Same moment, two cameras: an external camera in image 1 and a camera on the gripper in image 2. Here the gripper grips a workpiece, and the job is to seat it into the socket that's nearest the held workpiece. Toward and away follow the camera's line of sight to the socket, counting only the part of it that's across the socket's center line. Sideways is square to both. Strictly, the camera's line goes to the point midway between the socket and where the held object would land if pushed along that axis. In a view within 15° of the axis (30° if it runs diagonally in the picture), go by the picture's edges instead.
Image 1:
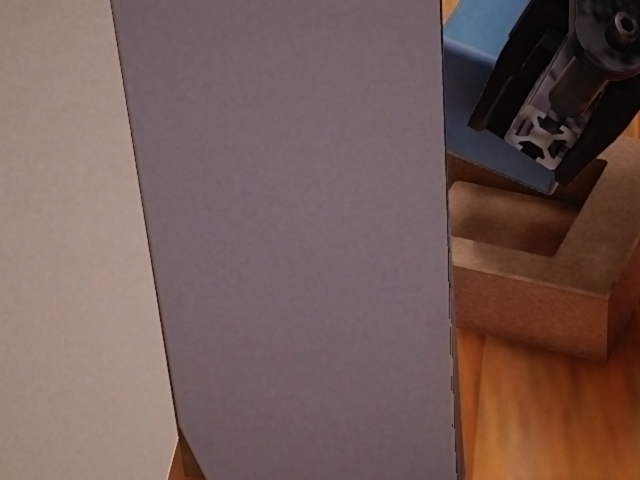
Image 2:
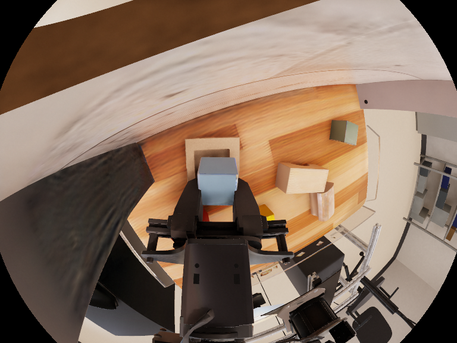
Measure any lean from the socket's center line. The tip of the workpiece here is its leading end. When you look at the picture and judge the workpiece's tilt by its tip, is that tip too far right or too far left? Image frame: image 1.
The tip is too far left.

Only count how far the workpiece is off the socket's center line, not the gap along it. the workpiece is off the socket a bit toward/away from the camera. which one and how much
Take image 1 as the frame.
away, 2.7 mm

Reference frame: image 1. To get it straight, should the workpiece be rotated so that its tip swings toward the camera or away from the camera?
Toward the camera

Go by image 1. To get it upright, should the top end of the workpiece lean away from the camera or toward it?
away

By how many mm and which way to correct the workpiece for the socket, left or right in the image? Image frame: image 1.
2.0 mm left
